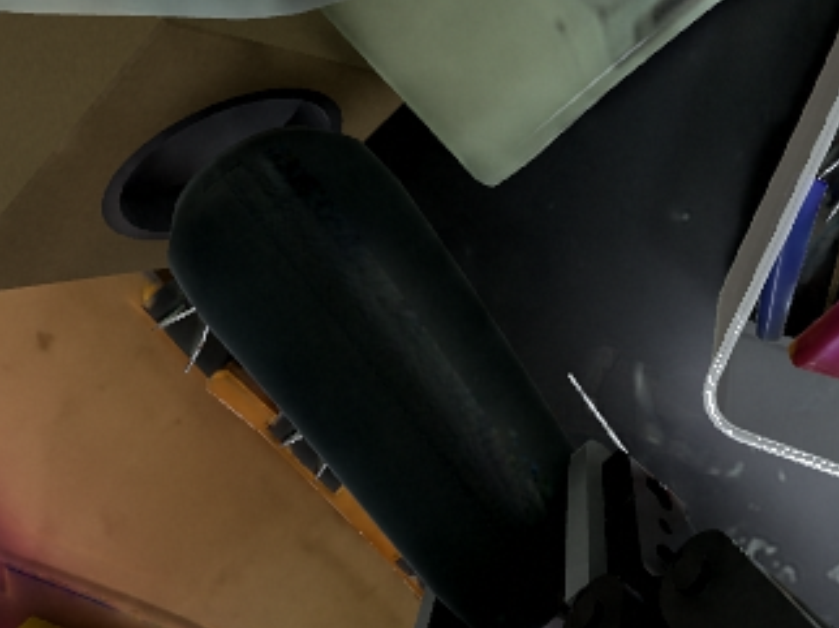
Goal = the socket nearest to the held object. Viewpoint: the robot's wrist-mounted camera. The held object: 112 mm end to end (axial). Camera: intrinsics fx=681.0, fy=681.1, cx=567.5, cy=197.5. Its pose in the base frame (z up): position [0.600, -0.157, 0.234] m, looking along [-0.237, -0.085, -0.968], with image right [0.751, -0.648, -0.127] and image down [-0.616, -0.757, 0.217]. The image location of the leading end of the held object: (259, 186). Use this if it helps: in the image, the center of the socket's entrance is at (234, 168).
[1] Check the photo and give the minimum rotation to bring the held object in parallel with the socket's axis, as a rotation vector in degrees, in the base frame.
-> [4, -2, -7]
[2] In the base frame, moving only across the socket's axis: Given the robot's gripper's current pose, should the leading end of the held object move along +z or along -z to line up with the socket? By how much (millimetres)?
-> -z, 5 mm
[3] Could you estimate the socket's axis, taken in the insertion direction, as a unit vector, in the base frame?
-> [0.00, 0.96, -0.28]
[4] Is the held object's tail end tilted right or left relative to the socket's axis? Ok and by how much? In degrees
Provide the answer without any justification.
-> Right, 4 deg
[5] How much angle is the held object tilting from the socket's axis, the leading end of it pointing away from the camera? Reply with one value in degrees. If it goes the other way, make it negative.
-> 7
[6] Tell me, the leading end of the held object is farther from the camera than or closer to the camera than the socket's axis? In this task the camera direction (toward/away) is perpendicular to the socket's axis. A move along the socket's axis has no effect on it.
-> Closer
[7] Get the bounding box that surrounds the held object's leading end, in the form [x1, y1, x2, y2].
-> [169, 121, 336, 247]
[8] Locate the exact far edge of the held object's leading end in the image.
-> (282, 223)
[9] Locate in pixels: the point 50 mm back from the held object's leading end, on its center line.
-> (379, 346)
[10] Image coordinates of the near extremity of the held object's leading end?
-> (230, 141)
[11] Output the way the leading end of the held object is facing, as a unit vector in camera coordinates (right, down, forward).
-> [-0.65, -0.70, 0.29]
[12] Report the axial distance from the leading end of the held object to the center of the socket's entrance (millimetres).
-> 11 mm
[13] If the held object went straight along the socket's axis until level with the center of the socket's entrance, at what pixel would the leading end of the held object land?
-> (235, 149)
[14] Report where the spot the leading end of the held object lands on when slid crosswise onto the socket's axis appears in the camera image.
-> (256, 204)
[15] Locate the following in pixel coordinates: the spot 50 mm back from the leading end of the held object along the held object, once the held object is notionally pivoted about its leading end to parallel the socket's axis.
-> (370, 361)
